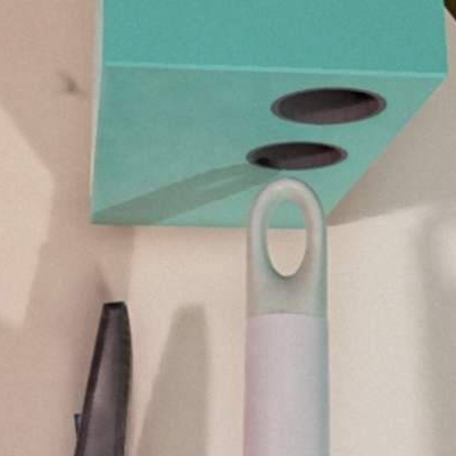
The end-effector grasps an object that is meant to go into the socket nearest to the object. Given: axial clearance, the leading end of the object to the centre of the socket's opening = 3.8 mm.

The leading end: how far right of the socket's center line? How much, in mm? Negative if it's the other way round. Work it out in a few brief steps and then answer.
Leading end at (286, 178), socket at (296, 156)
Gap along the axis ≈ 3.8 mm
Pushed straight in, it lands at (286, 157)
Its miss has a component of 10.7 px left
Scale that way ≈ 5.9 px/mm
Offset = 10.7 / 5.9 = 1.8 mm
So: -1.8
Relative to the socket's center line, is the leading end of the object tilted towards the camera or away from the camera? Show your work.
If it were straight, the object would be seen about 74° from end-on
It's seen about 71° from end-on
Its back end leans 74 - 71 = 3° towards the camera, so its leading end points away from the camera
So: Away
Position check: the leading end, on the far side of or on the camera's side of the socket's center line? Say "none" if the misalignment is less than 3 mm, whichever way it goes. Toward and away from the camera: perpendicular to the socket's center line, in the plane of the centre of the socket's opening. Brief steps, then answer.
Leading end at (286, 178), socket at (296, 156)
Gap along the axis ≈ 3.8 mm
Pushed straight in, it lands at (286, 157)
Its miss has a component of 0.6 px away from the camera
Scale that way ≈ 1.68 px/mm
Offset = 0.6 / 1.68 = 0.4 mm
So: none
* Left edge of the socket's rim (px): (251, 157)
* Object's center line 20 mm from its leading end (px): (286, 293)
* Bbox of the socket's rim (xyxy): [251, 143, 342, 169]
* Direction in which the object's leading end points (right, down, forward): [0.02, -0.94, 0.33]
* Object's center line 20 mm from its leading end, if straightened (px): (289, 295)
